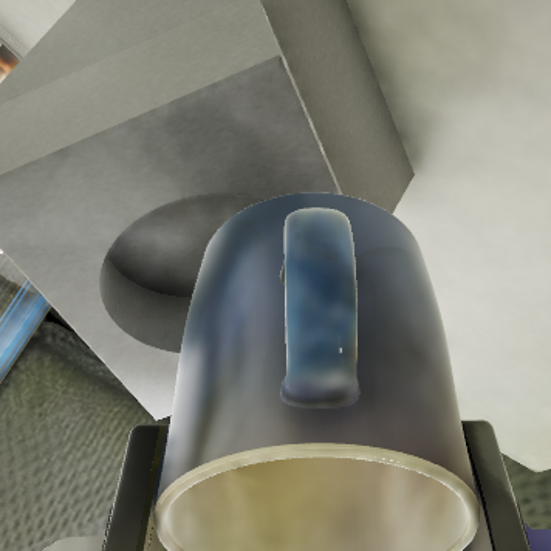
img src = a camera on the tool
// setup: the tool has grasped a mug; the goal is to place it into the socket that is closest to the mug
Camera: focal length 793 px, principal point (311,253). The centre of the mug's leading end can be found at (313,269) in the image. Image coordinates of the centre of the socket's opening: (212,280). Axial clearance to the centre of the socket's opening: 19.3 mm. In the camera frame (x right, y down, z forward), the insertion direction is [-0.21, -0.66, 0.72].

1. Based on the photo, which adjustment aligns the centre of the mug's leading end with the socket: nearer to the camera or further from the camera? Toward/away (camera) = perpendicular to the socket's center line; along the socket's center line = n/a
further

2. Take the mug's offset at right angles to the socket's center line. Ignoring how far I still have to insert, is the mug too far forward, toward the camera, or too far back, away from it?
It's too far forward.

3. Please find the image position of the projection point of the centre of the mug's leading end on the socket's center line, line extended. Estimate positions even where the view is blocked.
(221,332)

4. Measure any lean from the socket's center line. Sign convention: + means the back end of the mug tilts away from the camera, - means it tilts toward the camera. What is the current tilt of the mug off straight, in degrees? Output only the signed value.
+3

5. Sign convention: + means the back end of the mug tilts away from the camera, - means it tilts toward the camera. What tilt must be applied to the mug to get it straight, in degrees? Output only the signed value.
-3

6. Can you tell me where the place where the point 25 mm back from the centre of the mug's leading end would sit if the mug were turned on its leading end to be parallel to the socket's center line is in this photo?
(336,345)

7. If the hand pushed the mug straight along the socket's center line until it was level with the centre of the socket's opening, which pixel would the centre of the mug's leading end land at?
(297,220)

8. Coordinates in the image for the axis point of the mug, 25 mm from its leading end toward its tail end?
(314,352)

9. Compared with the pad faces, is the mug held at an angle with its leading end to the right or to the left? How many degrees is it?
0°

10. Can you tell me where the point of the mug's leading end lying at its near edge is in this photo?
(298,189)

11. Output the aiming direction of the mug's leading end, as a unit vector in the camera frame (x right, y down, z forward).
[-0.01, -0.73, 0.68]

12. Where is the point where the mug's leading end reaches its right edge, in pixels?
(423,260)

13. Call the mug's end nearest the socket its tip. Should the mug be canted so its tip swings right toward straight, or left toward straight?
Left

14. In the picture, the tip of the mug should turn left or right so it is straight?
left

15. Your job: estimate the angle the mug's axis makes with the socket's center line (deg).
12
